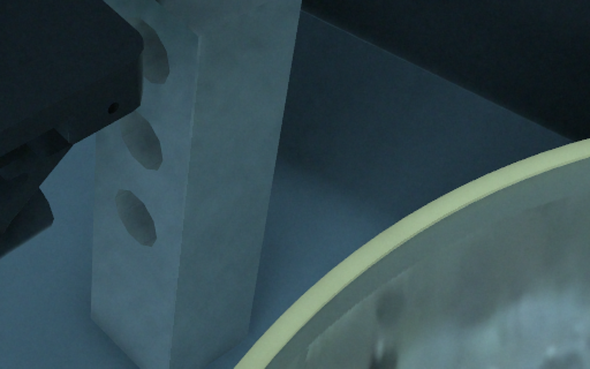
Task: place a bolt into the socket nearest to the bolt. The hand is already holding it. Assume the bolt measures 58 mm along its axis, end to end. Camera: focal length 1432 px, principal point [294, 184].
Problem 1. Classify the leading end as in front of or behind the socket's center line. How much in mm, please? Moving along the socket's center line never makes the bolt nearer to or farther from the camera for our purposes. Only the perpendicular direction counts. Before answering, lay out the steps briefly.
Leading end at [34, 199], socket at [140, 139]
Gap along the axis ≈ 31.2 mm
Pushed straight in, it lands at [133, 144]
Its miss has a component of 8.6 px away from the viewer
Scale that way ≈ 1.81 px/mm
Offset = 8.6 / 1.81 = 4.8 mm
Answer: 4.8 mm behind
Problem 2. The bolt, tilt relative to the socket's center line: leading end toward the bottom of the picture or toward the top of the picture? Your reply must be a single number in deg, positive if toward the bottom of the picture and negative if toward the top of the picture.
-3
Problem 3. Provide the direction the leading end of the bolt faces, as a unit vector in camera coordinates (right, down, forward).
[0.73, -0.50, 0.47]
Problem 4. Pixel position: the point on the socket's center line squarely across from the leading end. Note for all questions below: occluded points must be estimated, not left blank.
[40, 194]
